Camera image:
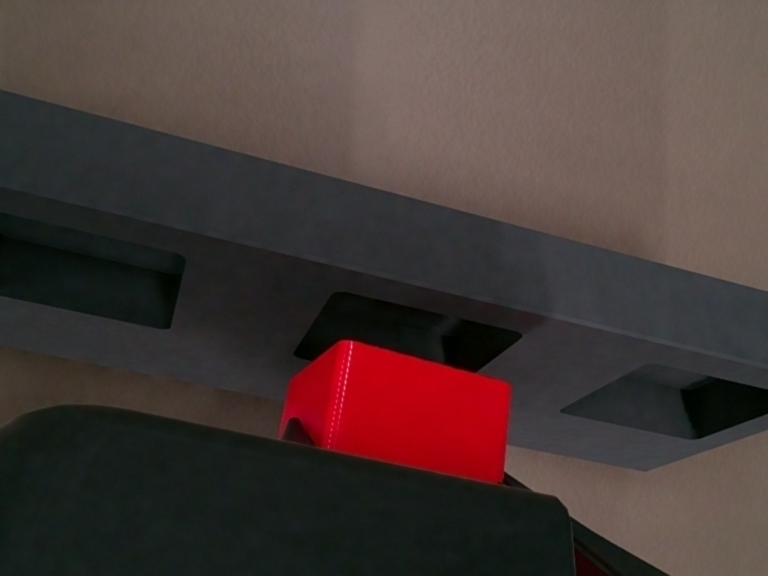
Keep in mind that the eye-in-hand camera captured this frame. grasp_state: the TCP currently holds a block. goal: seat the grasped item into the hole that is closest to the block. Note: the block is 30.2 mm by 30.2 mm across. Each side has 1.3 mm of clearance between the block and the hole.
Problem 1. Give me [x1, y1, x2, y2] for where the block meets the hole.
[210, 196, 590, 576]
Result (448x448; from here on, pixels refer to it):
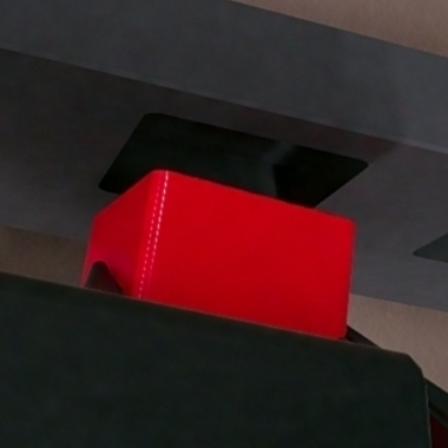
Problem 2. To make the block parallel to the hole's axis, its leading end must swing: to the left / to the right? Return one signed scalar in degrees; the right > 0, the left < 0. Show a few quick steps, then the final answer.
Leading end at (218, 219)
10 mm back along its center line: (208, 286)
If it were straight, that would be at (211, 285)
The difference has a component of 2.5 px to the left
At about 7.04 px/mm, that's 2.5 / 7.04 = 0.4 mm
Its rear end leans asin(0.4 / 10) = 2° that way, so its leading end points to the right
=> -2
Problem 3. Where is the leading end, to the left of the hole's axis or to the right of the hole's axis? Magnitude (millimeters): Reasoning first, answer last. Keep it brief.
Leading end at (218, 219), hole at (224, 176)
Gap along the axis ≈ 6.8 mm
Pushed straight in, it lands at (222, 176)
Its miss has a component of 2.4 px to the left
Scale that way ≈ 6.7 px/mm
Offset = 2.4 / 6.7 = 0.4 mm
=> 0.4 mm left
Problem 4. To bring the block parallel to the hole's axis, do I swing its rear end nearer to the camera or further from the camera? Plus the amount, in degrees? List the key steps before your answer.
Leading end at (218, 219)
10 mm back along its center line: (208, 286)
If it were straight, that would be at (211, 285)
The difference has a component of 0.9 px further from the camera
At about 1.93 px/mm, that's 0.9 / 1.93 = 0.5 mm
Its rear end leans asin(0.5 / 10) = 3° that way, so its leading end points nearer to the camera
=> 3° nearer
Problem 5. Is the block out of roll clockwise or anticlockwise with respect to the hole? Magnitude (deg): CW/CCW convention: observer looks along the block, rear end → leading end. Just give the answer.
5° clockwise
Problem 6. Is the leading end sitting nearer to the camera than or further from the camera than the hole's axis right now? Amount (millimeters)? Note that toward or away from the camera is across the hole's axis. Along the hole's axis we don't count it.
0.0 mm
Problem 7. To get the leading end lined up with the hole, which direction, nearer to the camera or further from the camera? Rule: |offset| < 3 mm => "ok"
ok
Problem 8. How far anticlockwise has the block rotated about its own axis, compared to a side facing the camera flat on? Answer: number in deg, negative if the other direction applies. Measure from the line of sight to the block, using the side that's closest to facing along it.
-21
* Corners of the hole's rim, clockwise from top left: (147, 110), (374, 162), (285, 229), (95, 189)
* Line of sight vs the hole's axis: 68°
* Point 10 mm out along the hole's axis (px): (218, 240)
